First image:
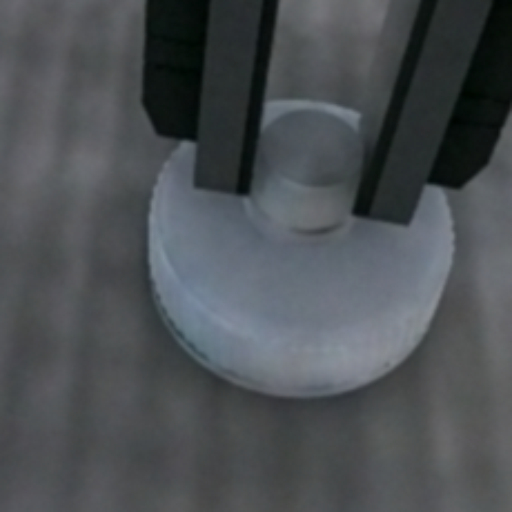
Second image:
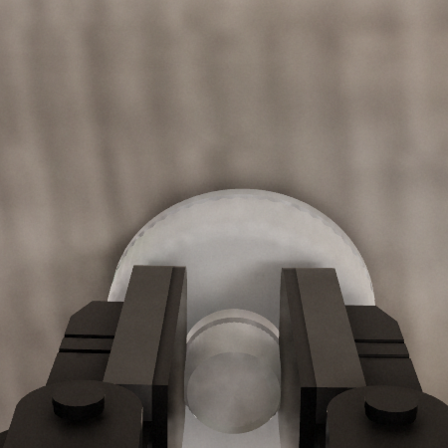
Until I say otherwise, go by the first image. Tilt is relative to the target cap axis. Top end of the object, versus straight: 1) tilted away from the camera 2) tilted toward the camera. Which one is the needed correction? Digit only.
2
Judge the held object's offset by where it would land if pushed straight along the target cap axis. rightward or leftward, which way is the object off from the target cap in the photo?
leftward
